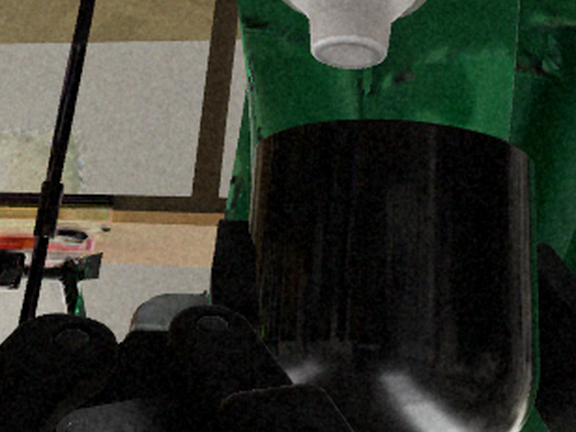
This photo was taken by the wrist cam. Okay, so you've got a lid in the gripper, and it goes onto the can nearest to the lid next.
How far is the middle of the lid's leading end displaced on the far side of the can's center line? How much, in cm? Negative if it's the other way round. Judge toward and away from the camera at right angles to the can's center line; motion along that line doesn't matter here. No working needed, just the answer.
0.24
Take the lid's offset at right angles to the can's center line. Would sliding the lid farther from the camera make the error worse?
Yes
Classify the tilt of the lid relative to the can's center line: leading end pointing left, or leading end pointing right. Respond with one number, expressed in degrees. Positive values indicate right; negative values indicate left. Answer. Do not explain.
0
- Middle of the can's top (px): (348, 56)
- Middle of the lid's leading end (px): (390, 163)
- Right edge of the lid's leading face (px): (532, 172)
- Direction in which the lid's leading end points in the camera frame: [0.10, -0.91, 0.41]
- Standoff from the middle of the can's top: 2.15 cm
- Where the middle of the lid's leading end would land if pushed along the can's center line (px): (392, 62)
